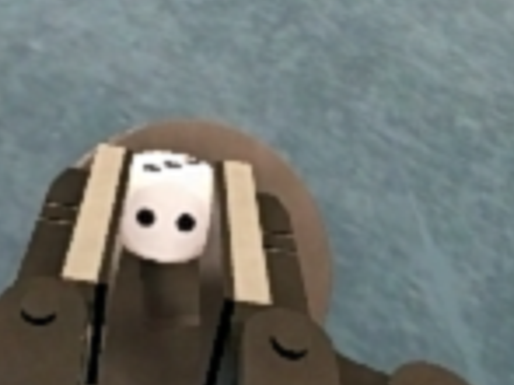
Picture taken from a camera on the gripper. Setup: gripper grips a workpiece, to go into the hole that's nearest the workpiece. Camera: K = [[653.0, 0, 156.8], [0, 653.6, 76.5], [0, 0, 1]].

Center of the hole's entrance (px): (189, 274)
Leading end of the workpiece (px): (167, 190)
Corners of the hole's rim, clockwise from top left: (137, 229), (232, 219), (241, 318), (145, 333)
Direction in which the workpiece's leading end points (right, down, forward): [0.04, -0.16, 0.99]

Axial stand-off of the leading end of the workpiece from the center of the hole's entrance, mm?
Unclear at this size: probably 1 to 18 mm. A closer look would help.
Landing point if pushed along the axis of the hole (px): (154, 188)

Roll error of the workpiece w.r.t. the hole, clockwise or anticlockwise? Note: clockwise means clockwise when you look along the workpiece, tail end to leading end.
Clockwise

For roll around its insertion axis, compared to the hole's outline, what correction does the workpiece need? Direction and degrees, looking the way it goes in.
Counterclockwise 11°

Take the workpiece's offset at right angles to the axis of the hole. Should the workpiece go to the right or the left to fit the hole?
It should go to the right.

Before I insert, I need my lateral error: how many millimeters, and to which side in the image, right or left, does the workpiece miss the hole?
8.2 mm, left

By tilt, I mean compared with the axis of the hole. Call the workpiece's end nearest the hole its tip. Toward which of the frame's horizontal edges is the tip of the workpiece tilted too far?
Toward the top edge

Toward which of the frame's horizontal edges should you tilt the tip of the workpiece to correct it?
Toward the bottom edge

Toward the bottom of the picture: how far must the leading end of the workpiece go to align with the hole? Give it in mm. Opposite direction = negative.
19.4
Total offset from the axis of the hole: 21.0 mm
